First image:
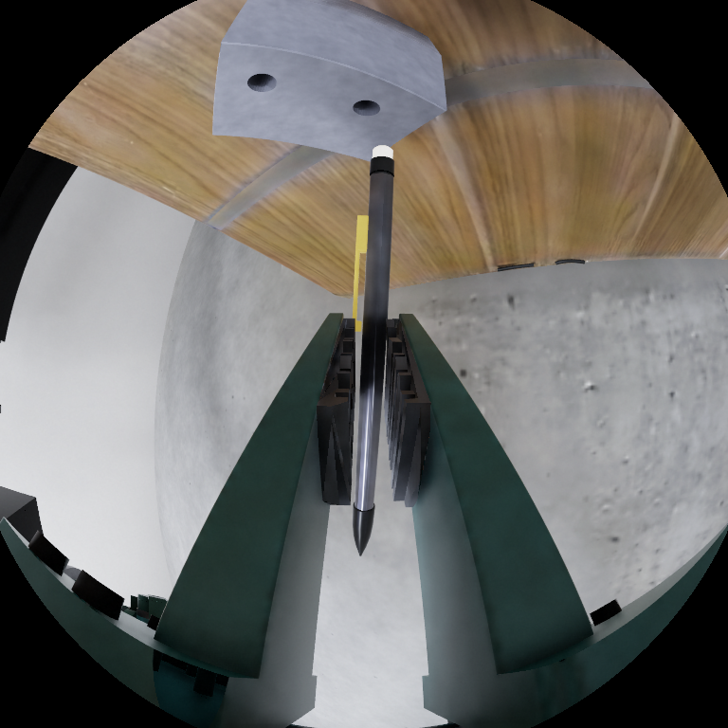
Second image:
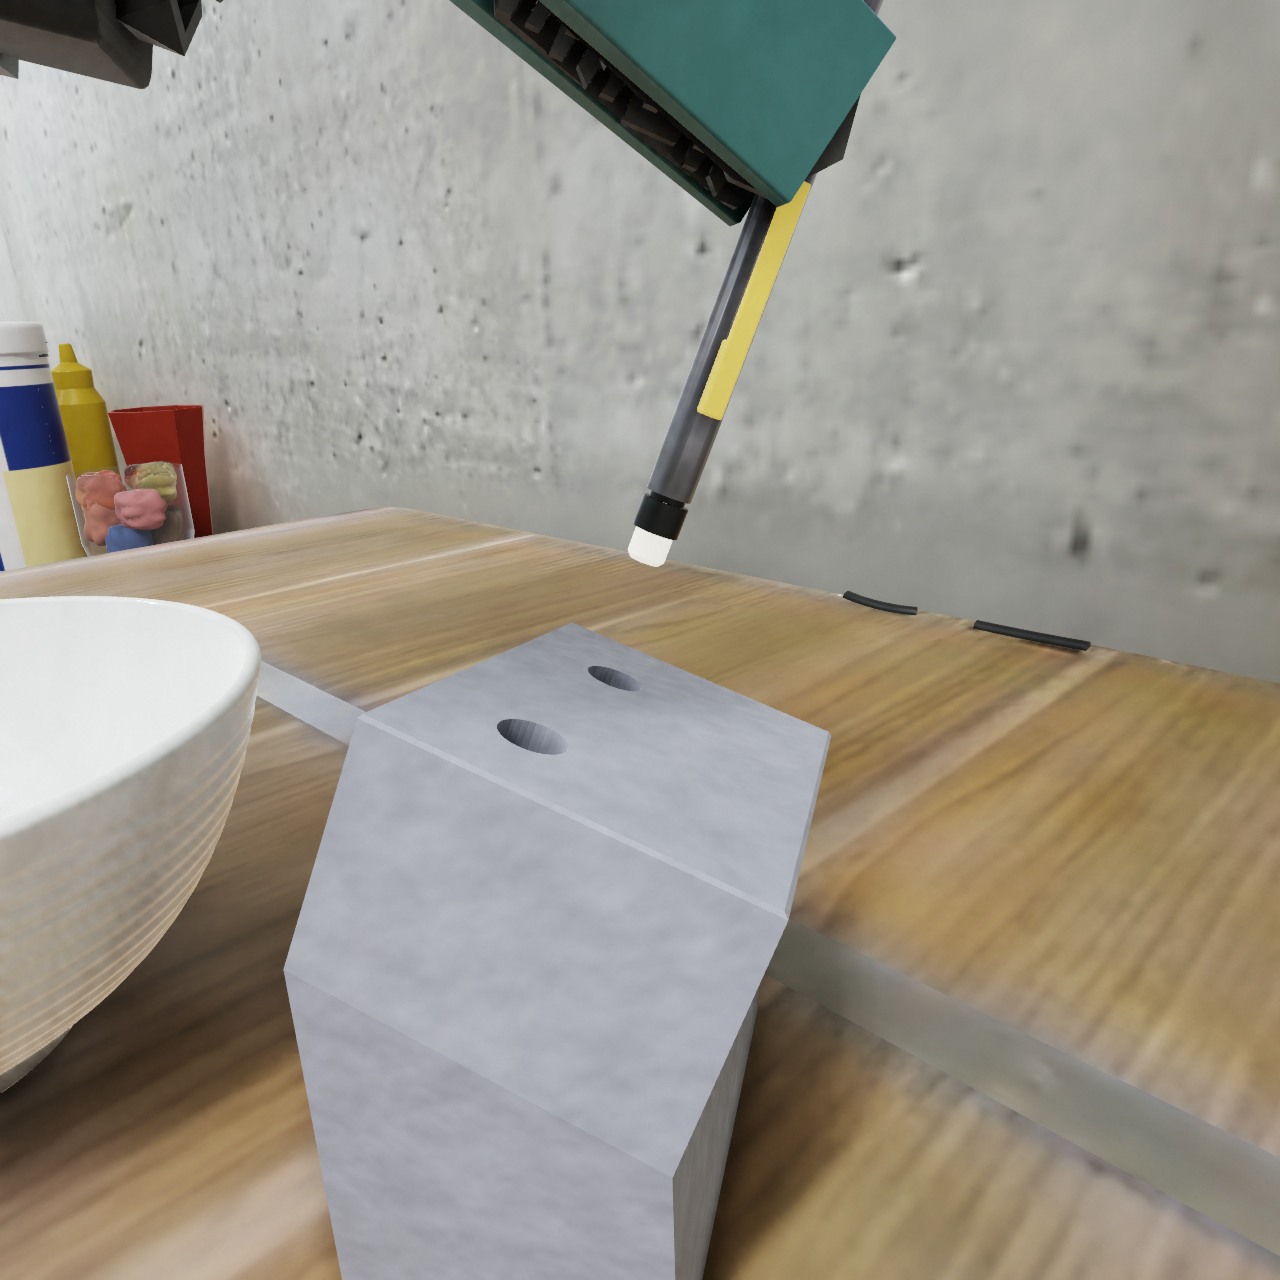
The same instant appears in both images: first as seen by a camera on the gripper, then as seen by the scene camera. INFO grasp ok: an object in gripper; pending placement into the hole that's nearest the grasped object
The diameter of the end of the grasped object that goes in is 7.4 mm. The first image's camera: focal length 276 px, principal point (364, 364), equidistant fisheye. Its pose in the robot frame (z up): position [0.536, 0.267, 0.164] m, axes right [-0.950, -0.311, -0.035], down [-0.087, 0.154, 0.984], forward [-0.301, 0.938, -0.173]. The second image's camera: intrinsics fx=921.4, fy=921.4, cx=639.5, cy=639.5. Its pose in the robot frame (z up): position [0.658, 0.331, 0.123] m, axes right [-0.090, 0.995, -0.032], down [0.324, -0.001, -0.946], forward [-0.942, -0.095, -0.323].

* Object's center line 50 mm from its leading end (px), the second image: (763, 243)
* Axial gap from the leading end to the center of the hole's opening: 18.2 mm
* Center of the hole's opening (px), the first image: (366, 108)
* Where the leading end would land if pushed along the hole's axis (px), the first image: (384, 108)
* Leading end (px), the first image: (382, 149)
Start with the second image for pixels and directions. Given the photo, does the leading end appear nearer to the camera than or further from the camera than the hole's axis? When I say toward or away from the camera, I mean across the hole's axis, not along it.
Further
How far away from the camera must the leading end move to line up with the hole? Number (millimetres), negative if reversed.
-5.6
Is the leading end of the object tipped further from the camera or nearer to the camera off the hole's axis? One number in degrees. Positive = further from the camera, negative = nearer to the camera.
-0.7
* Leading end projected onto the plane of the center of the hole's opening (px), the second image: (606, 664)
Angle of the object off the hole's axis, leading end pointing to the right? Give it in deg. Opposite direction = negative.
-0.7
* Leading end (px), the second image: (644, 561)
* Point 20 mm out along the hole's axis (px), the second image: (658, 560)
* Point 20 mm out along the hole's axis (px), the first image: (363, 152)
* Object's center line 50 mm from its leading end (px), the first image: (375, 303)
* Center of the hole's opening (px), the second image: (614, 678)
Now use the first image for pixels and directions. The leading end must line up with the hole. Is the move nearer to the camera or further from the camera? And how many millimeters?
Further, 0.3 mm
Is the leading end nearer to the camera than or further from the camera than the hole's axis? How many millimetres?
Nearer, 0.3 mm
